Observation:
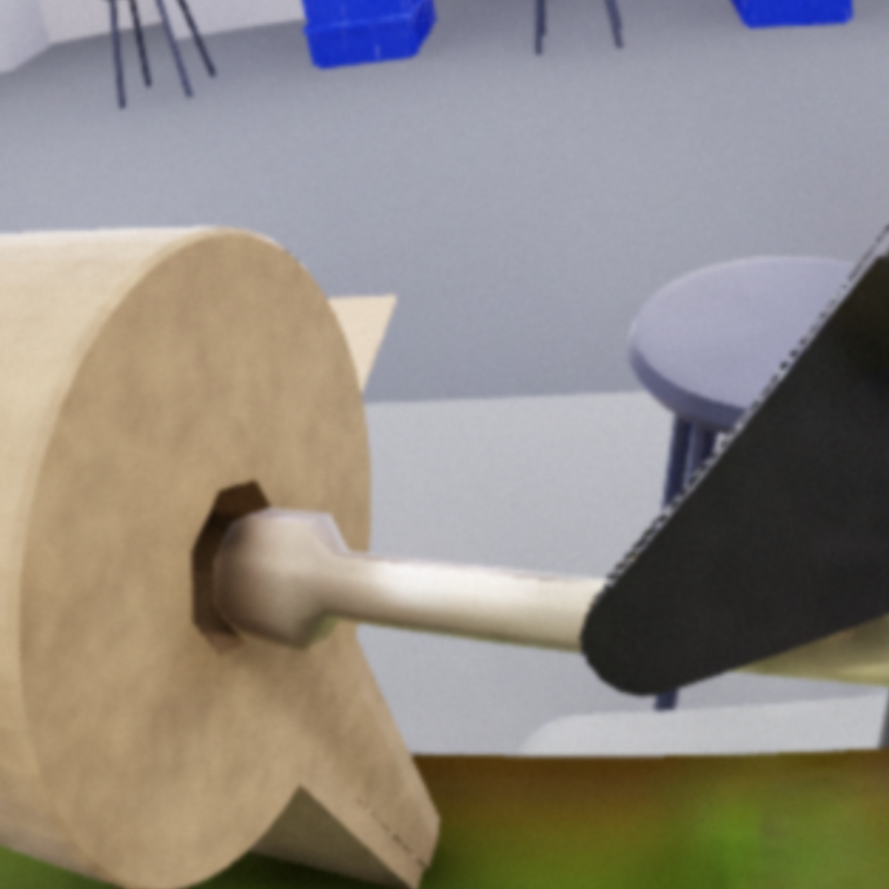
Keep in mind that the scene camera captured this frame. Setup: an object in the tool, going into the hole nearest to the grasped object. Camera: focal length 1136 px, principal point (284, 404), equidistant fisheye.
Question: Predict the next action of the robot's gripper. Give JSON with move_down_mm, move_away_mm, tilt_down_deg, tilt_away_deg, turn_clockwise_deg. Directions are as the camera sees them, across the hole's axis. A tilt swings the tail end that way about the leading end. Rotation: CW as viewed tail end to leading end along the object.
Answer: {"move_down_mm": -0.2, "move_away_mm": -0.1, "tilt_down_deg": 0, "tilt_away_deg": 1, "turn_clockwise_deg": 0}
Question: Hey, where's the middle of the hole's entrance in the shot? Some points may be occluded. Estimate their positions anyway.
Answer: (237, 567)
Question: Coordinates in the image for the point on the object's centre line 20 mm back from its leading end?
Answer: (470, 602)
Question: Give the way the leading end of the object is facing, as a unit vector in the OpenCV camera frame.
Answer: [-0.87, -0.05, 0.48]
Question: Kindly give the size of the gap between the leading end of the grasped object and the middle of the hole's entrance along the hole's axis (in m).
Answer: 0.0004
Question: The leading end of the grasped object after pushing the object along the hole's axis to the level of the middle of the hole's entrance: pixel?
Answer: (237, 570)
